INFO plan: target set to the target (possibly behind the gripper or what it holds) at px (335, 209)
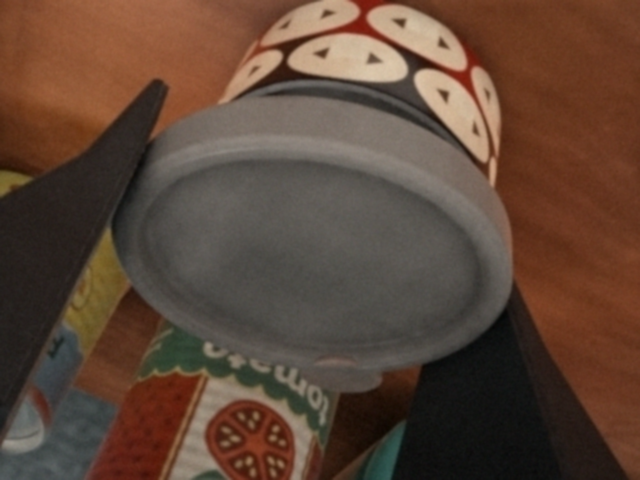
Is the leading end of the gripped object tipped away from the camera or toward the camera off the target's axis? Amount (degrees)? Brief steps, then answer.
If it were straight, the gripped object would be seen about 47° from end-on
It's seen about 54° from end-on
Its back end leans 54 - 47 = 7° away from the camera, so its leading end points toward the camera
=> toward, 7 degrees
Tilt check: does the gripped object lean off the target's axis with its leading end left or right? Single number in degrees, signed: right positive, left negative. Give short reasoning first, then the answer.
Leading end at (314, 238)
10 mm back along its center line: (306, 285)
If it were straight, that would be at (300, 280)
The difference has a component of 7.4 px right
At about 5.99 px/mm, that's 7.4 / 5.99 = 1.2 mm
Its back end leans asin(1.2 / 10) = 7° that way, so its leading end points left
=> -7
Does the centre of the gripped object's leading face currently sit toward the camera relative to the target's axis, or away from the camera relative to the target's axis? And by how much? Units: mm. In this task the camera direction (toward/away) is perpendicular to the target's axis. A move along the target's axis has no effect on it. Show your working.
Leading end at (314, 238), target at (335, 209)
Gap along the axis ≈ 20.8 mm
Pushed straight on, it lands at (339, 163)
Its miss has a component of 44.4 px toward the camera
Scale that way ≈ 3.65 px/mm
Offset = 44.4 / 3.65 = 12.2 mm
=> toward, 12.2 mm
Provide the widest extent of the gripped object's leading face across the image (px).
389 px
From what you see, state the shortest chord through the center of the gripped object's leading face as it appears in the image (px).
236 px
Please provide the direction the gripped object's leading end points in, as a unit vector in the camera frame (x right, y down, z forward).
[0.13, -0.79, 0.59]
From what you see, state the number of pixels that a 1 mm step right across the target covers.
4.8
